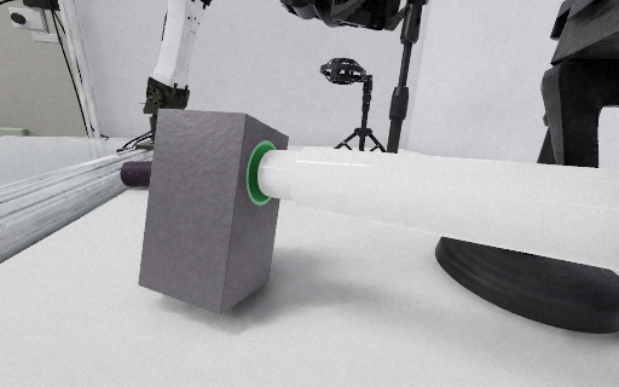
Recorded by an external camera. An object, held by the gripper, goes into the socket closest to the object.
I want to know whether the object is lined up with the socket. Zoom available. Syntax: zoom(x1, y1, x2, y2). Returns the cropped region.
zoom(210, 50, 520, 360)
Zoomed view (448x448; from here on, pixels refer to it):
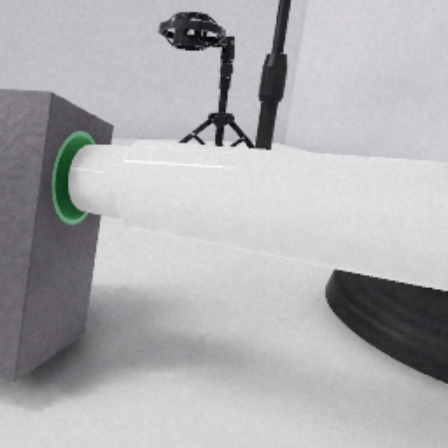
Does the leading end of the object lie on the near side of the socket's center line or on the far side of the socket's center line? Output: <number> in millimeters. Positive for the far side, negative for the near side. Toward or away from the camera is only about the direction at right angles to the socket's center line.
-2
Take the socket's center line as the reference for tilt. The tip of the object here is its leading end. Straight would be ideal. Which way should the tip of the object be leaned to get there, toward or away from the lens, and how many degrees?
Toward the lens, 3°
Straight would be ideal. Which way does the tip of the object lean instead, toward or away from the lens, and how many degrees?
Away from the lens, 3°
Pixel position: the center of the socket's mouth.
(78, 178)
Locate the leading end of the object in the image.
(86, 177)
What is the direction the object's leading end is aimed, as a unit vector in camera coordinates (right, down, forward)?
[-0.92, -0.15, 0.37]
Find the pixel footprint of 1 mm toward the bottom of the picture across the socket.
2.6
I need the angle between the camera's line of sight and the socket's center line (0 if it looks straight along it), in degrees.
61
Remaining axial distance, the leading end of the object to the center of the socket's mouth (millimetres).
4 mm
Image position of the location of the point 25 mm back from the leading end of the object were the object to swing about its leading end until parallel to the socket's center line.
(148, 186)
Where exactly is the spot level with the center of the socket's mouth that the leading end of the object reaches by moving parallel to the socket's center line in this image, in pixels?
(75, 176)
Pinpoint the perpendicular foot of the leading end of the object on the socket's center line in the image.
(88, 180)
